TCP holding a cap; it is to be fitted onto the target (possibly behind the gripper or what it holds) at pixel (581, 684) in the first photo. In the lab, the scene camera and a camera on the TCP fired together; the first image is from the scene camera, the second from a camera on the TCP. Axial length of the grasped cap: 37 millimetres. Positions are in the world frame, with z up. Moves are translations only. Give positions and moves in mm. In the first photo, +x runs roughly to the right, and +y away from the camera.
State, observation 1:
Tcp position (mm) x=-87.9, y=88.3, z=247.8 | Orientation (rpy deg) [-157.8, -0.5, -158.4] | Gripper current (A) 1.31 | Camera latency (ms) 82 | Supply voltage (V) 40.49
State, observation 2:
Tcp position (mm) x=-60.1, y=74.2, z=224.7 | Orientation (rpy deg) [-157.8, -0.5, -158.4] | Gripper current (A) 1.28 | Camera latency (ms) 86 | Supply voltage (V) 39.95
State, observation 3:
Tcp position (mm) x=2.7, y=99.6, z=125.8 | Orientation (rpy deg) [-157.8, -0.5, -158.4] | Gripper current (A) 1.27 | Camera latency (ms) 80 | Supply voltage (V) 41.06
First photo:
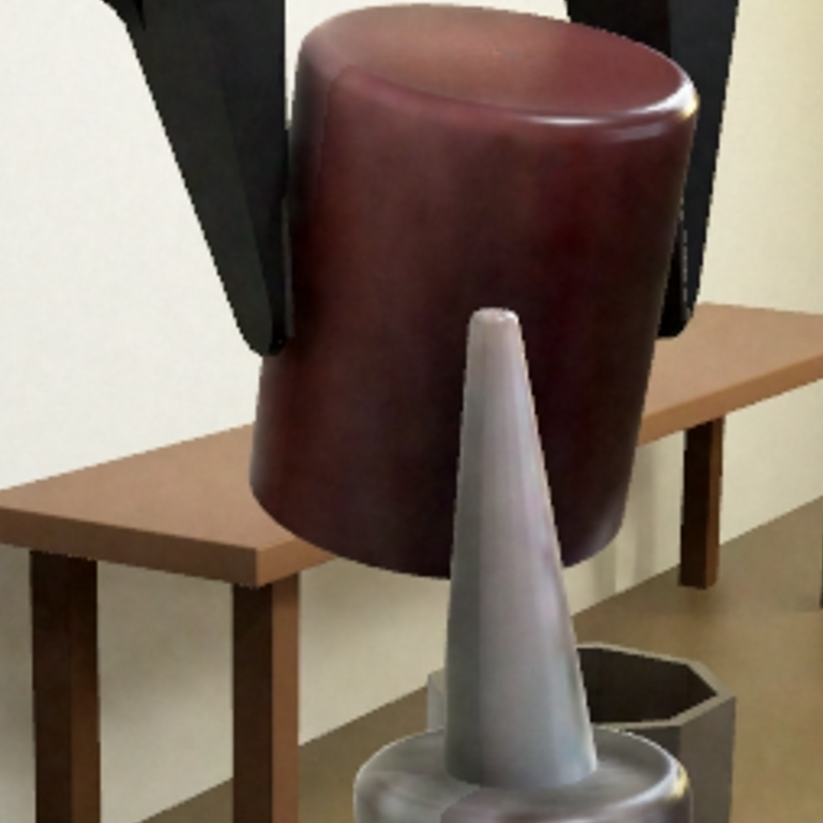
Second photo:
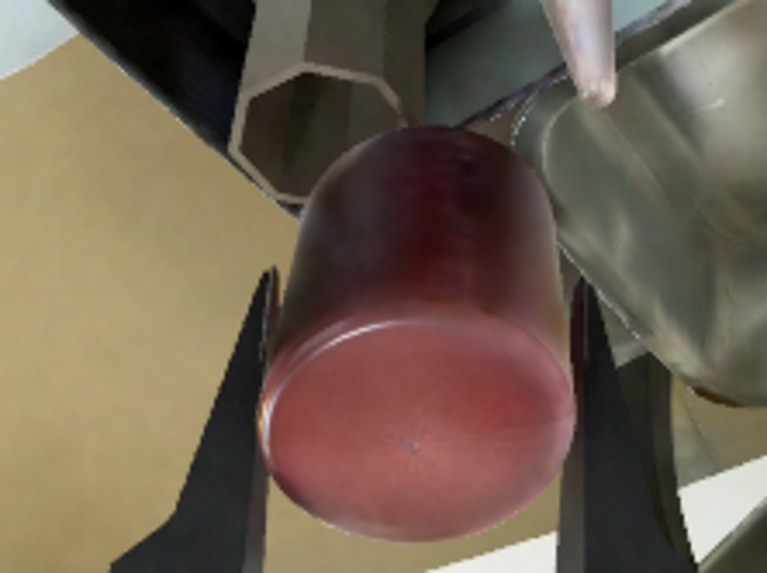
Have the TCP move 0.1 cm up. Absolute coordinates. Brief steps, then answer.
Now at x=2.7, y=99.6, z=125.8
Move by x=0.0, y=0.0, z=1.0
x: 2.7 + 0.0 = 2.7
y: 99.6 + 0.0 = 99.6
z: 125.8 + 1.0 = 126.8
Final answer: x=2.7, y=99.6, z=126.8

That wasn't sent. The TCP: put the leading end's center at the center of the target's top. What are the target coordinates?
x=15.4, y=104.9, z=108.1

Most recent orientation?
[-157.8, -0.5, -158.4]
